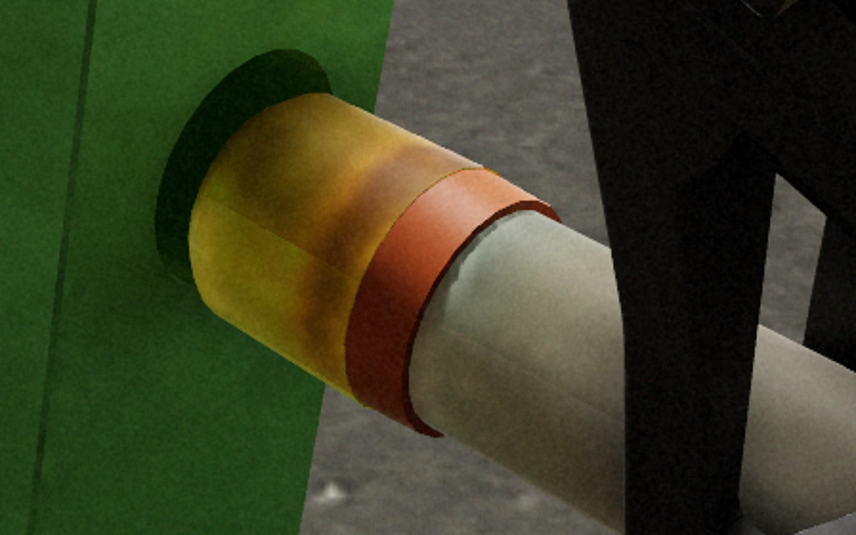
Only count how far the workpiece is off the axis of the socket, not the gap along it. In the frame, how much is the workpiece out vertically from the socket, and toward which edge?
1.9 mm, toward the bottom edge
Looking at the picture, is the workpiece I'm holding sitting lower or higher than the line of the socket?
lower
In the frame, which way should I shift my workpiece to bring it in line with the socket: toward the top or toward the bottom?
top
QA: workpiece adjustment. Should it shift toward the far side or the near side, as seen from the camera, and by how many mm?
Near side, 0.7 mm
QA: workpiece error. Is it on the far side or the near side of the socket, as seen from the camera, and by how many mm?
Far side, 0.7 mm
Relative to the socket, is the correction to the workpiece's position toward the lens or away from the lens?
Toward the lens
